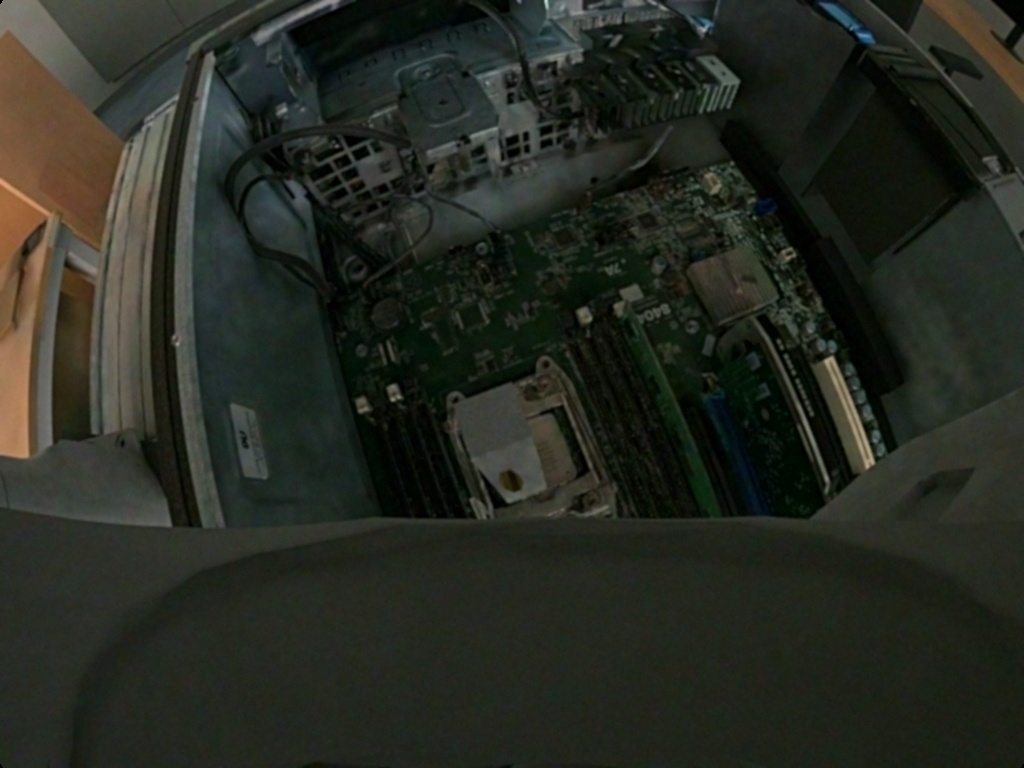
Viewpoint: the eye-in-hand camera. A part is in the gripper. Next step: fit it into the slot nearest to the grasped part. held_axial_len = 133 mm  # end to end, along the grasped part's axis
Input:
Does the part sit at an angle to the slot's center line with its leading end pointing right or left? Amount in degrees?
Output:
6° left

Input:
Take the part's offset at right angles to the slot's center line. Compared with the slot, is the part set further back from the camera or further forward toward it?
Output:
Further forward

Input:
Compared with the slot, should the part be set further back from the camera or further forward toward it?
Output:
Further back

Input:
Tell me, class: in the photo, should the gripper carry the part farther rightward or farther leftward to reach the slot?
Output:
It should carry it farther rightward.

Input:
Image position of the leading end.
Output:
(481, 504)

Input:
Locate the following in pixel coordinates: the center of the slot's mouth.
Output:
(512, 482)

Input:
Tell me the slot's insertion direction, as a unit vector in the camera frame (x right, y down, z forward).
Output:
[-0.33, -0.84, 0.43]

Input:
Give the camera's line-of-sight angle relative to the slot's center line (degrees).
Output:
77

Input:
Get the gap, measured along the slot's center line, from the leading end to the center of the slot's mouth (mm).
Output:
7.0

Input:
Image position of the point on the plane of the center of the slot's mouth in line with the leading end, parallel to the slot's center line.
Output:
(474, 486)
